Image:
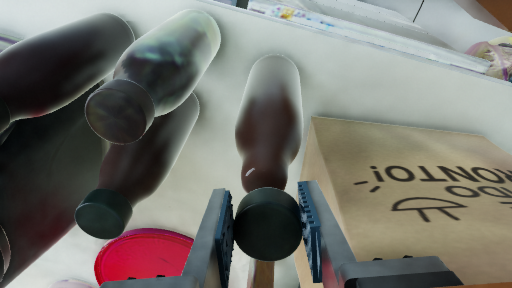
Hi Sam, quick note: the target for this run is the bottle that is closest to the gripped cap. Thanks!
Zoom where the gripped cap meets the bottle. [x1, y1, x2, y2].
[220, 130, 350, 260]
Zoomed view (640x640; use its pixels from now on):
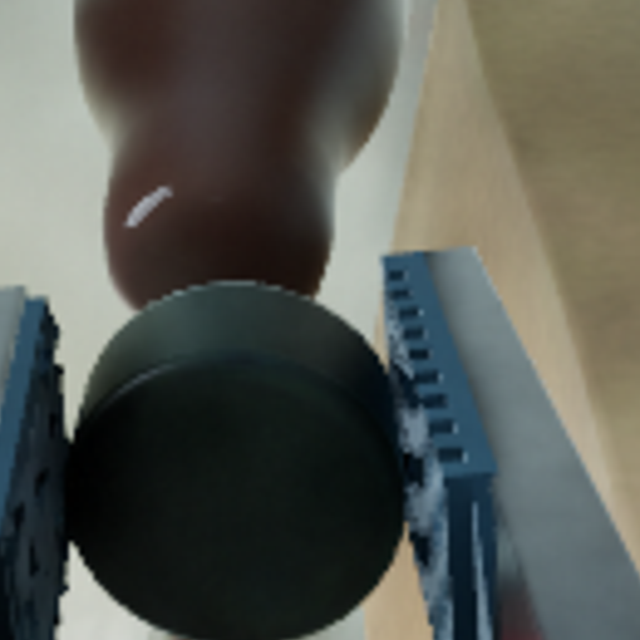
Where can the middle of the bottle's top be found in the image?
(213, 277)
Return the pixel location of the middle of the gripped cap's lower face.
(240, 422)
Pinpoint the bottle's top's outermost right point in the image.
(308, 285)
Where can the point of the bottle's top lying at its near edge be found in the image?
(219, 200)
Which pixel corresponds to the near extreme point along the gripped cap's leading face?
(253, 279)
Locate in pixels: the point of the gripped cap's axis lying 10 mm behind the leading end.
(235, 479)
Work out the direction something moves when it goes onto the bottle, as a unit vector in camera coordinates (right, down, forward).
[0.08, -0.51, 0.85]
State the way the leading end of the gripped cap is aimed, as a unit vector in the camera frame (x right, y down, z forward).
[0.09, -0.33, 0.94]
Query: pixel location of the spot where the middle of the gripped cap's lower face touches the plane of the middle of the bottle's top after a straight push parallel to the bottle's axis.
(250, 266)
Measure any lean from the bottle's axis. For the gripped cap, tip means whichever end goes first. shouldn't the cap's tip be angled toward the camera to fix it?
yes
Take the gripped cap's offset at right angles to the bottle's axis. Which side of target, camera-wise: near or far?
Near.
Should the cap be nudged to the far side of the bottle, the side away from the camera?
Yes
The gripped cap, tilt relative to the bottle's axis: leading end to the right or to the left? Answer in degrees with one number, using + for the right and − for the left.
+1
